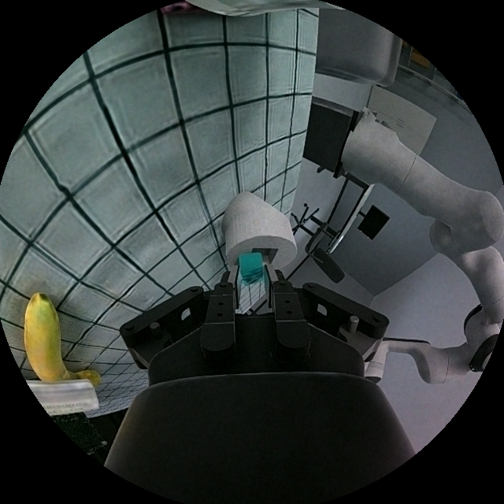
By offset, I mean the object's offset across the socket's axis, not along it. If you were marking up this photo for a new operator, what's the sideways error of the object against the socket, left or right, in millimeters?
Left, 10 mm
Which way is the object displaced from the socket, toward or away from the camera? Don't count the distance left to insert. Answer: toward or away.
away
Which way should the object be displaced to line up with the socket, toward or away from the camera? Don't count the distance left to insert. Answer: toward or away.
toward
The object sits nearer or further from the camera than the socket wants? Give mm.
Further, 3 mm.
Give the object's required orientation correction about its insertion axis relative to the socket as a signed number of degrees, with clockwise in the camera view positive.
16°
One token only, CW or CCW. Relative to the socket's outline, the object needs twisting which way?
CW
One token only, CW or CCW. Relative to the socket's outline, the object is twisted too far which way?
CCW
